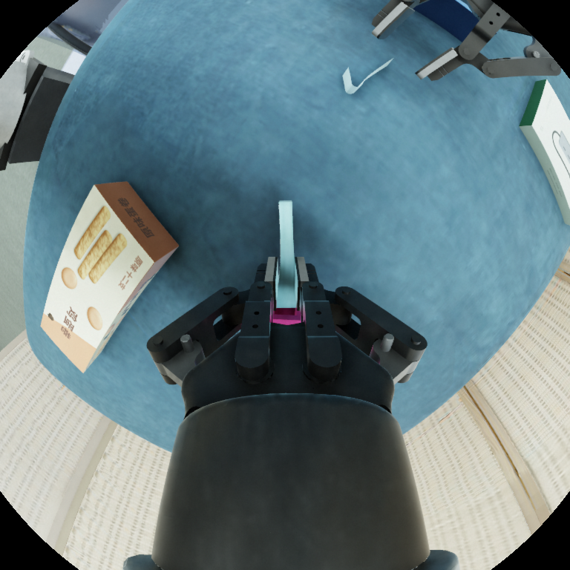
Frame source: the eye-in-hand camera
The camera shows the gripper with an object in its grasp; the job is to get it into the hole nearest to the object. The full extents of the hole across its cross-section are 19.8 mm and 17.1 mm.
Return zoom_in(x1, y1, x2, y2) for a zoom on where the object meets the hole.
zoom_in(220, 220, 370, 370)
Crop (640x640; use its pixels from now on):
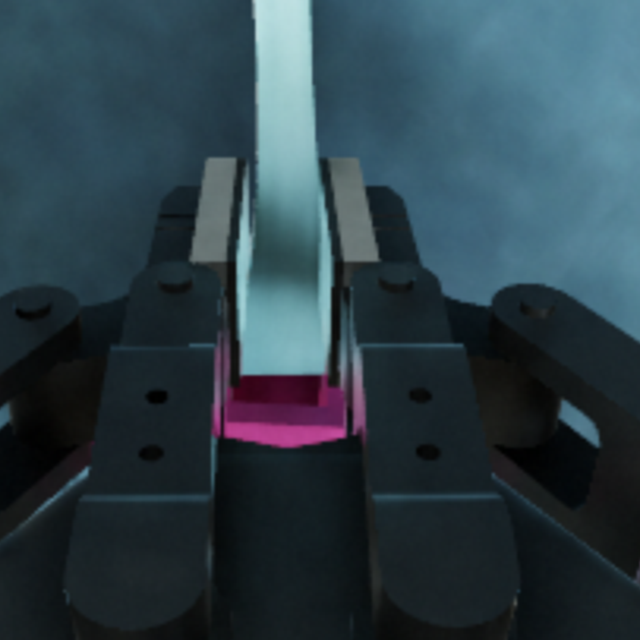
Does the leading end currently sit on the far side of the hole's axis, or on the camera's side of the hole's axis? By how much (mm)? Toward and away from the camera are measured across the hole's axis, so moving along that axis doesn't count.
far side, 2.0 mm
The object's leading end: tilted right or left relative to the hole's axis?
right
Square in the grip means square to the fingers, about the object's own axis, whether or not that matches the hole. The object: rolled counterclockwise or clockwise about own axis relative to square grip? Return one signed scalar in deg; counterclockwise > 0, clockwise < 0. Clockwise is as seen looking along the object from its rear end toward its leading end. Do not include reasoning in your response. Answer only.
0
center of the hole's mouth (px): x=278, y=376
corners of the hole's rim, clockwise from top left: x=233, y=348, x=323, y=353, x=327, y=406, x=229, y=401
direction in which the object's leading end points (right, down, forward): [0.02, 0.92, 0.39]
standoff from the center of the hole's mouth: 4.4 mm
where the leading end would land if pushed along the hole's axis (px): x=276, y=370
